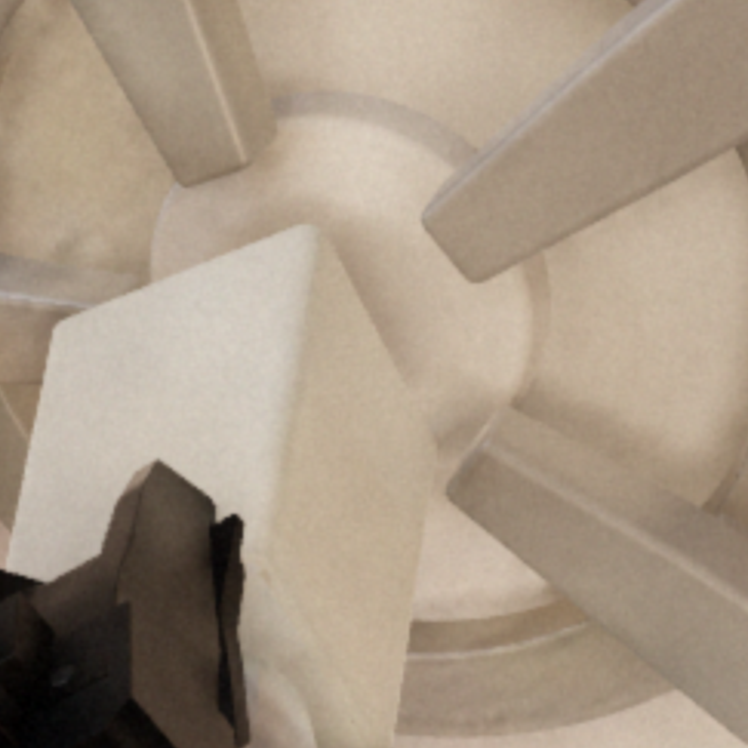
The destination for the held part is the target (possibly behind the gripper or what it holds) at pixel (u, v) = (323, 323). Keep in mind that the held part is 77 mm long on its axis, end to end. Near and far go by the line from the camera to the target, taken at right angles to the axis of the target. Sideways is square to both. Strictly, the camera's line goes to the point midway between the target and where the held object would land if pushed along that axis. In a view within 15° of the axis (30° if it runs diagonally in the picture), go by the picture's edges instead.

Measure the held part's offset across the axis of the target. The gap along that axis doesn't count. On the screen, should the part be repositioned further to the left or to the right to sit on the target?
It should be repositioned further to the right.
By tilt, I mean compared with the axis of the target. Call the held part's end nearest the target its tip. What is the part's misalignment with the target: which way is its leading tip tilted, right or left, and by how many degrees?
Left, 15 degrees
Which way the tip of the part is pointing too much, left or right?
It points too much to the left.
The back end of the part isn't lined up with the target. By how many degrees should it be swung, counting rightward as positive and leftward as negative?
-15°
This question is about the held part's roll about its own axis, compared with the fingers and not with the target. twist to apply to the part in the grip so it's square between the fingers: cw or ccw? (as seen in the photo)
ccw
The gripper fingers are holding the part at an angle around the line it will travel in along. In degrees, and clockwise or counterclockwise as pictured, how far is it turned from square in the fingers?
5 degrees, clockwise
